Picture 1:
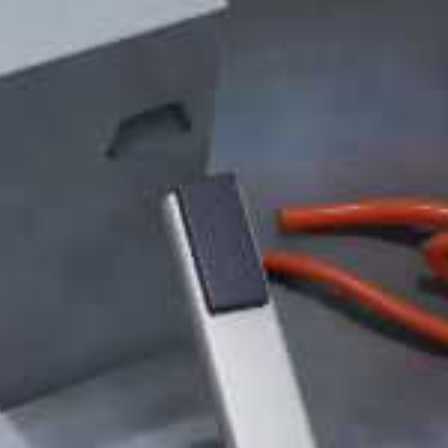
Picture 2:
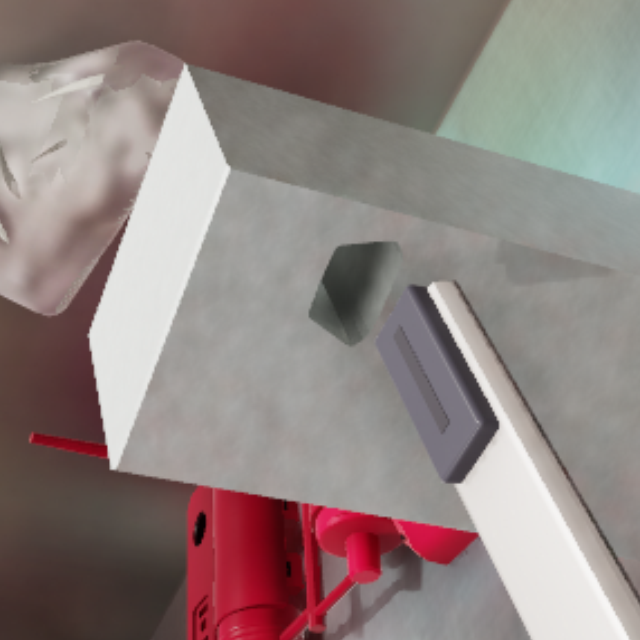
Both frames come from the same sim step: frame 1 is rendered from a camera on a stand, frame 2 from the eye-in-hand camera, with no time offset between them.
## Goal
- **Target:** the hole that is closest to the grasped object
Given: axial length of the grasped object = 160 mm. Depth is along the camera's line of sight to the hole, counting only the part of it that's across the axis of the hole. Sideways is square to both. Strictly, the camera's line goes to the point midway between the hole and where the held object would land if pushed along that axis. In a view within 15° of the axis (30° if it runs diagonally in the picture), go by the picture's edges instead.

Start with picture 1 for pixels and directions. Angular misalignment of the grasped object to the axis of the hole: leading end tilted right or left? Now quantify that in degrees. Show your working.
Leading end at (199, 187)
50 mm back along its center line: (266, 423)
If it were straight, that would be at (322, 391)
The difference has a component of 65.1 px left
At about 5.63 px/mm, that's 65.1 / 5.63 = 11.6 mm
Its rear end leans asin(11.6 / 50) = 13° that way, so its leading end points right
So: right, 13 degrees

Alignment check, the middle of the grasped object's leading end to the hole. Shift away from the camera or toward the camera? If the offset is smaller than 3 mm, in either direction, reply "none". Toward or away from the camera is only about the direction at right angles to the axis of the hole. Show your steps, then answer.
Picture 1: leading end at (199, 187), hole at (149, 130)
Picture 2: leading end at (412, 316), hole at (353, 290)
Let g be the gap along the axis, d the offset away from picture 1's camera, and s the offset to the right in picture 1
s ≈ 2.7 mm
In picture 1 it looks 14.5 mm out along the axis: 0.79 g + 0.61 d = 14.5
In picture 2 it looks 6.0 mm across the axis (right is positive): 0.93 d + 0.38 s = 6.0
Solving: g = 14.2 mm, d = 5.3 mm
So: toward

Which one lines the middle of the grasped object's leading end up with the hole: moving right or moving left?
left

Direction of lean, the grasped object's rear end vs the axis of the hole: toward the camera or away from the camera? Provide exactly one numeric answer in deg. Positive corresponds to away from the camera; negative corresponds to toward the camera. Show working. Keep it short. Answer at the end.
If it were straight, the grasped object would be seen about 56° from end-on
It's seen about 62° from end-on
Its rear end leans 62 - 56 = 6° away from the camera, so its leading end points toward the camera
So: 6
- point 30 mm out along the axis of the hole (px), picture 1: (216, 242)
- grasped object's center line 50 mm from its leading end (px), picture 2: (557, 593)
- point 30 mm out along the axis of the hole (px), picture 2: (407, 397)
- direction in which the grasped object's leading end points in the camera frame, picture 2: [-0.31, -0.64, 0.70]
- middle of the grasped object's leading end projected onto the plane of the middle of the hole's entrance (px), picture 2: (387, 270)
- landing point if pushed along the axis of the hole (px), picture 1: (169, 137)

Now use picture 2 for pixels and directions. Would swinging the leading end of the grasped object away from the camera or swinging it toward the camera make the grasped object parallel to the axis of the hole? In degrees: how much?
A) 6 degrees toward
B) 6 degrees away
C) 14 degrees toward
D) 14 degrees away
D

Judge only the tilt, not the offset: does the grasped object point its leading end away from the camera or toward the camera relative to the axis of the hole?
toward
